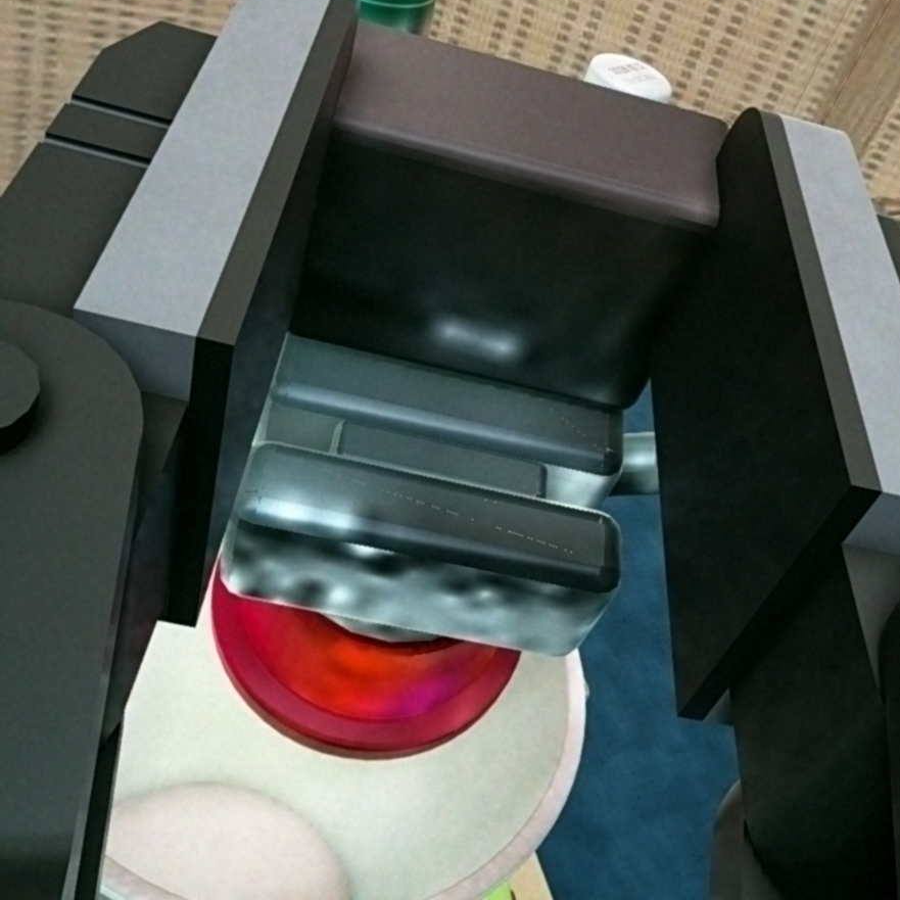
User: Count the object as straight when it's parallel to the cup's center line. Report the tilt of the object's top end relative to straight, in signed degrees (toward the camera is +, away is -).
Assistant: +12°

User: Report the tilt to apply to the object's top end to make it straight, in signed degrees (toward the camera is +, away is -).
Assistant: -12°

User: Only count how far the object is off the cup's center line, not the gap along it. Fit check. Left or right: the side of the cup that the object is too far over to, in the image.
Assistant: Right

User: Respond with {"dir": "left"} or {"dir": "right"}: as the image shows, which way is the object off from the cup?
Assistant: {"dir": "right"}
